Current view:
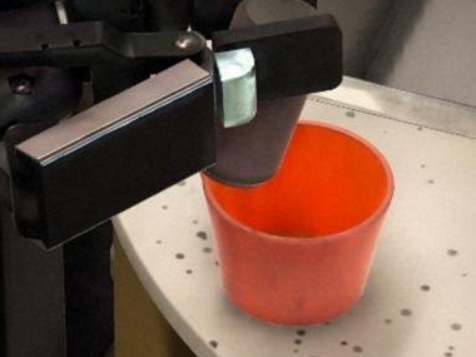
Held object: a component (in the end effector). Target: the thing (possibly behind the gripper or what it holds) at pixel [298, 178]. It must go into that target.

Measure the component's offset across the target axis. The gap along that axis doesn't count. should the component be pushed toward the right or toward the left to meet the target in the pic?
toward the right

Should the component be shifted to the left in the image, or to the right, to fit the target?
It should be shifted to the right.

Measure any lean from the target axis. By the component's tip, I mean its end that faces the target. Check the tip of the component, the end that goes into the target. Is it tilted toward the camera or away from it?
Toward the camera

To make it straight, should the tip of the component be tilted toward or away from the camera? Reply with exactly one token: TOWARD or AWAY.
AWAY

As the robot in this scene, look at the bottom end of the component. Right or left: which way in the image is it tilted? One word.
left

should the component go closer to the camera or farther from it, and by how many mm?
farther from the camera, 21.4 mm

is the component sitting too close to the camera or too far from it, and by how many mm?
too close to the camera, 21.4 mm
